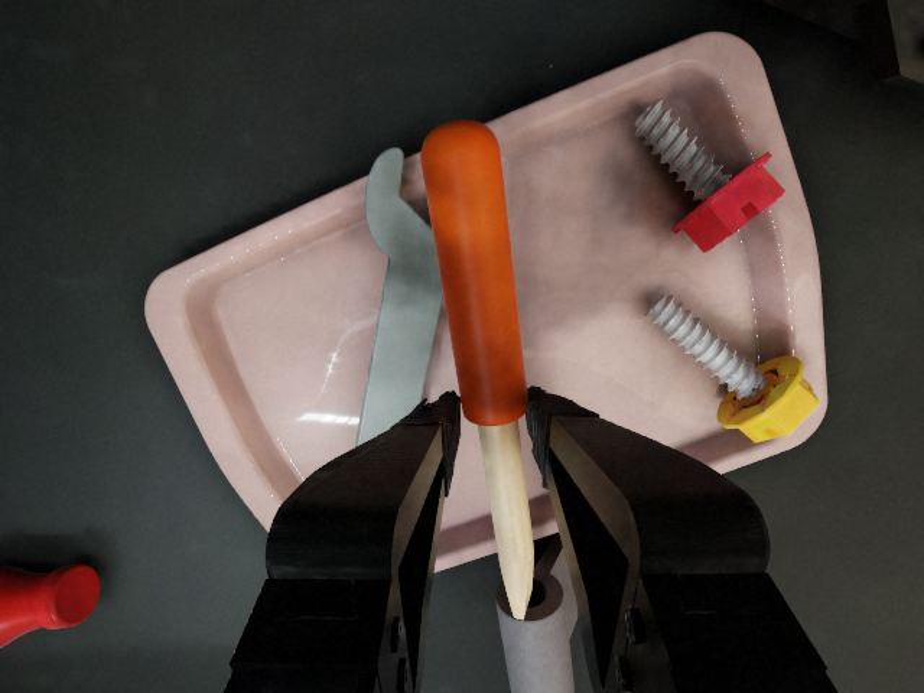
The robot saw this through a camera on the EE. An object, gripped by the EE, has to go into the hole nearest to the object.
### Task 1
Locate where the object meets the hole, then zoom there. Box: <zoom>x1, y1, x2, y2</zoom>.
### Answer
<zoom>410, 513, 590, 693</zoom>
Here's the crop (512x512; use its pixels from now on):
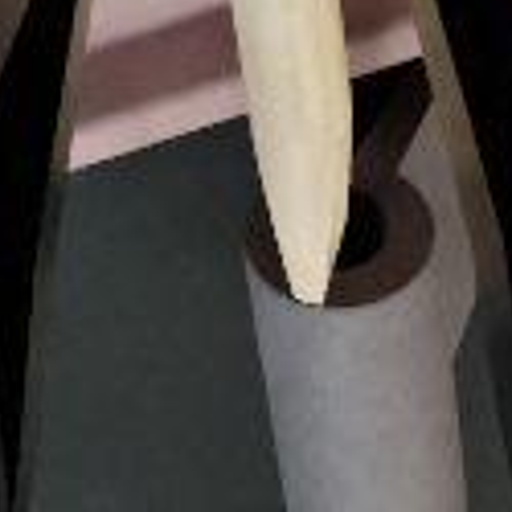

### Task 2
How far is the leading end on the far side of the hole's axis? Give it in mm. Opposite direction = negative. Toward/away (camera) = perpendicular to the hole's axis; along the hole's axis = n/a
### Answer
-8

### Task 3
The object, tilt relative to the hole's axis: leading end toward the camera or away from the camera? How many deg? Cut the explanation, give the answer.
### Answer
Away, 3 degrees

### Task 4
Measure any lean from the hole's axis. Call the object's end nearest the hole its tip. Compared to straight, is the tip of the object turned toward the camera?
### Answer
No

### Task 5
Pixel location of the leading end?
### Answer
(321, 260)

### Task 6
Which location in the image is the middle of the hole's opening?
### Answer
(337, 228)

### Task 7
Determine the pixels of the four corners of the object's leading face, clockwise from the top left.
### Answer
(319, 215), (348, 221), (323, 308), (293, 301)

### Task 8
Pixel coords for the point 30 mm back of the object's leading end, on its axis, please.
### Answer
(294, 70)

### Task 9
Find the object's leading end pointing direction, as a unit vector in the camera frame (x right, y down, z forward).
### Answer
[0.15, 0.93, 0.34]

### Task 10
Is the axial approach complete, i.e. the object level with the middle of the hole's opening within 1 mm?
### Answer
No

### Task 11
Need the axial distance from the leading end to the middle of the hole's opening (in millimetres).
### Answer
4 mm

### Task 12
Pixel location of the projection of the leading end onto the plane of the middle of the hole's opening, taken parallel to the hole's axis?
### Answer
(324, 283)
